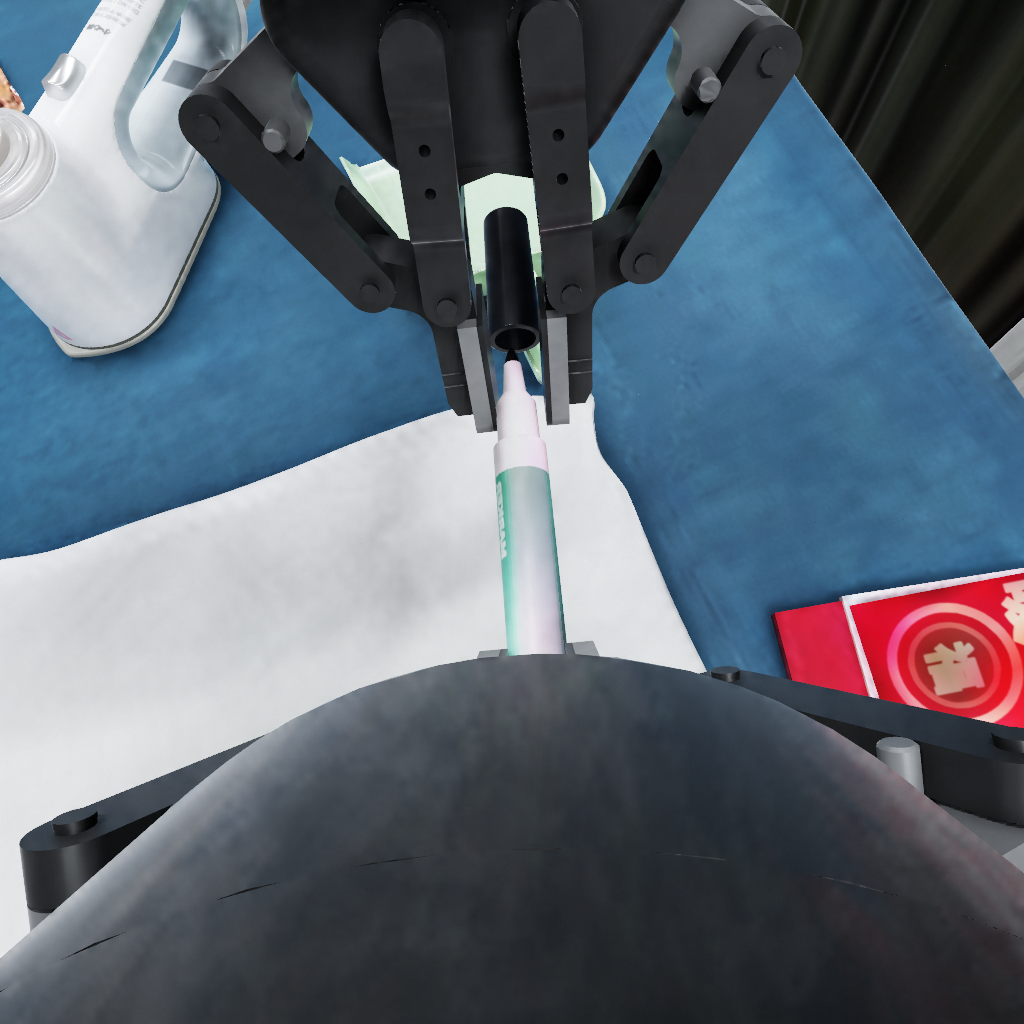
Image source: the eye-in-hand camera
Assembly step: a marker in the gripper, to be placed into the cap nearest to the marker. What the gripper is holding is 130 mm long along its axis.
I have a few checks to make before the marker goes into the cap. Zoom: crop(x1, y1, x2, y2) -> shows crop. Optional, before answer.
crop(460, 310, 590, 440)
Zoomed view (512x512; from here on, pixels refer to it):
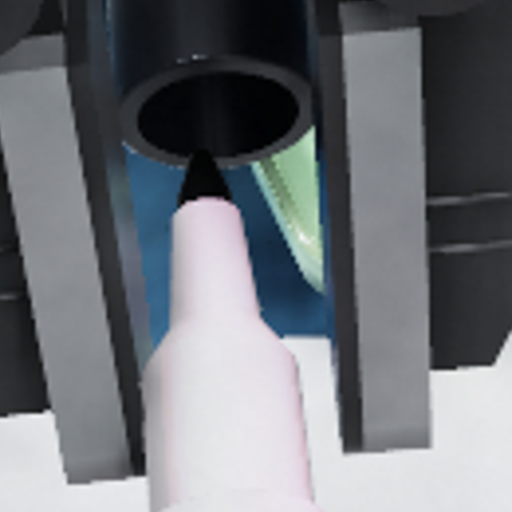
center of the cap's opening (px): (217,116)
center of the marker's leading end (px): (201,155)
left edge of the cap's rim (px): (136,123)
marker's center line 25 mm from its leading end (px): (225,434)
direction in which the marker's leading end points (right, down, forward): [-0.07, -0.90, 0.43]
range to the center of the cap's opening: 23.3 cm
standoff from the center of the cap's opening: 3.0 mm
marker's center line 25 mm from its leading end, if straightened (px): (225,455)
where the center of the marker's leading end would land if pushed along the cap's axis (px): (198,121)
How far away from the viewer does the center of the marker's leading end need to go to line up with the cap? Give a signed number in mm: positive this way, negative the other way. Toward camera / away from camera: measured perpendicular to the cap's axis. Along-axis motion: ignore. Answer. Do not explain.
-0.4
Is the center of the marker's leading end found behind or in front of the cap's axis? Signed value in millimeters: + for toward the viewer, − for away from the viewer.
-0.4
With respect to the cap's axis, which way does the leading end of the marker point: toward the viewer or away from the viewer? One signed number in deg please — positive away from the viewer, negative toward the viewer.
7
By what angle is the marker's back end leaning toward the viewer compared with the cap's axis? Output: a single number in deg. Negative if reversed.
7
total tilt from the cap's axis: 7 degrees
